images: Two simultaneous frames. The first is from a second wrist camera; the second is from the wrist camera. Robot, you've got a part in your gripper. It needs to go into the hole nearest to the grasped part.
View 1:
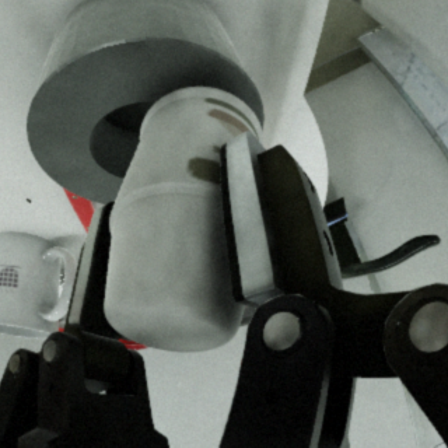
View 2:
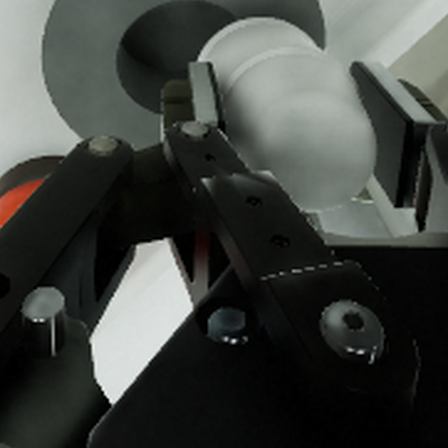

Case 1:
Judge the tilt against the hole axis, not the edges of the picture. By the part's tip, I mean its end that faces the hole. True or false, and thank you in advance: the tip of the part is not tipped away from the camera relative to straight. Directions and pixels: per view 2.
False
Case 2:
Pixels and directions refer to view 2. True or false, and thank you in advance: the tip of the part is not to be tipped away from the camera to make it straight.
True
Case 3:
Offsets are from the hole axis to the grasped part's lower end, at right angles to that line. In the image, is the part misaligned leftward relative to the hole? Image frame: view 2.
No
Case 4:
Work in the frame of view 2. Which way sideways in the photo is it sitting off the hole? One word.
right
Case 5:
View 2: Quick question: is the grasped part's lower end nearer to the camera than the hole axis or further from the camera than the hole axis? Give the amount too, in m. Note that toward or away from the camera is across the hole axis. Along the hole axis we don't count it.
Further, 0.0088 m
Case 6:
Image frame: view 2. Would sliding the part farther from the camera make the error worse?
Yes
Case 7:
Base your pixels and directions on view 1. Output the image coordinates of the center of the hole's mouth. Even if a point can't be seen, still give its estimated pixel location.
[147, 146]
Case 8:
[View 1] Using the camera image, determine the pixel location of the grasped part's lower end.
[201, 141]
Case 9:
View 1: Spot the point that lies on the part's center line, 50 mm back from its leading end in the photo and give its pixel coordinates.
[182, 260]
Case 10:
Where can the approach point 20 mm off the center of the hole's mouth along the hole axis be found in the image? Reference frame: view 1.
[151, 187]
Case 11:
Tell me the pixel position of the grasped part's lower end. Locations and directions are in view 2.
[259, 82]
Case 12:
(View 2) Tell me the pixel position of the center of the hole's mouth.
[184, 61]
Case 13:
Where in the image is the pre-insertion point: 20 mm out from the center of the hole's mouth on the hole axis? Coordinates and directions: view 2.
[192, 94]
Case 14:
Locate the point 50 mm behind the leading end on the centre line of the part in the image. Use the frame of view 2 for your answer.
[295, 128]
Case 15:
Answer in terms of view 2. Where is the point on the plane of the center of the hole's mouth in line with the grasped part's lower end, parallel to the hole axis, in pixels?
[250, 63]
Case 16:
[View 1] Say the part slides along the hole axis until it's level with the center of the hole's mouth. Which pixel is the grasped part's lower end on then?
[195, 118]
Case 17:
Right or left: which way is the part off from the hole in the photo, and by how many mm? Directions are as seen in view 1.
Right, 20.2 mm
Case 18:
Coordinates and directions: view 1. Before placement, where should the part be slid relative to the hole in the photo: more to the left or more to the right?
It should be slid more to the left.
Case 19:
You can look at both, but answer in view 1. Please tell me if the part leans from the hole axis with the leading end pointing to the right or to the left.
Right
